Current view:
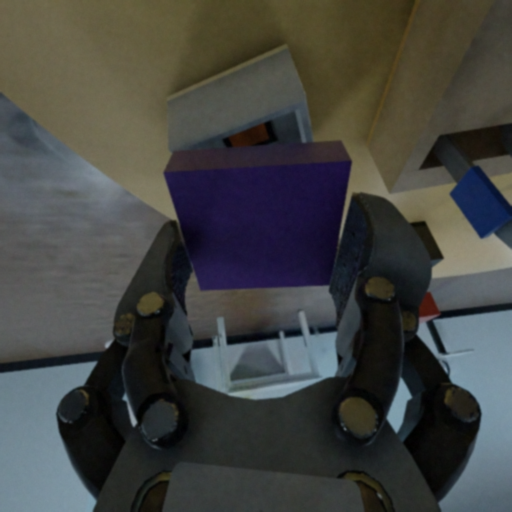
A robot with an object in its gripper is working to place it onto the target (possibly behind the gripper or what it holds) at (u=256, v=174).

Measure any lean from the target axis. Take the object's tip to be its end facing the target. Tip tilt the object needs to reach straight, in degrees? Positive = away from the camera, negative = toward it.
-20.0°
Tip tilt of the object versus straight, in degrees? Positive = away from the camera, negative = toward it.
+20.0°
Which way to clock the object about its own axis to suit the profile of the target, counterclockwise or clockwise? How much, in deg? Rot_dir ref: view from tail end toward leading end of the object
15.7° counterclockwise
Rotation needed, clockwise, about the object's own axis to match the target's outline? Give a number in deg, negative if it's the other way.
-15.7
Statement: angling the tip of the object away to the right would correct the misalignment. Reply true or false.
false
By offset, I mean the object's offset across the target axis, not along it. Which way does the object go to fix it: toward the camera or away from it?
Toward the camera, 7 mm.
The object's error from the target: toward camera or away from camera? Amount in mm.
Away from camera, 7 mm.
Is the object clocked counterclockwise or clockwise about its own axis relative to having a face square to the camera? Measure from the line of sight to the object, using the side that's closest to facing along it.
Counterclockwise
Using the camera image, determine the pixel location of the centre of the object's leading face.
(260, 214)
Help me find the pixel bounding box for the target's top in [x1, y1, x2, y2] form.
[168, 97, 323, 222]
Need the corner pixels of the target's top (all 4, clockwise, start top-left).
(168, 152), (306, 97), (323, 190), (225, 222)
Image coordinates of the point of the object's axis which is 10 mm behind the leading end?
(261, 227)
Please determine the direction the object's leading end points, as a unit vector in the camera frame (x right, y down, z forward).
[0.01, -0.69, 0.72]
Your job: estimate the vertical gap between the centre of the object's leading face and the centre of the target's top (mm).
18
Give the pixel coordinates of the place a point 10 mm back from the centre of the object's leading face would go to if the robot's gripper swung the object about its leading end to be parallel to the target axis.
(264, 232)
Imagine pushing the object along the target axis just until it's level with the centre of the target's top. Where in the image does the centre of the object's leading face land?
(254, 185)
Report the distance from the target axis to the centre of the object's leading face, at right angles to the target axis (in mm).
8
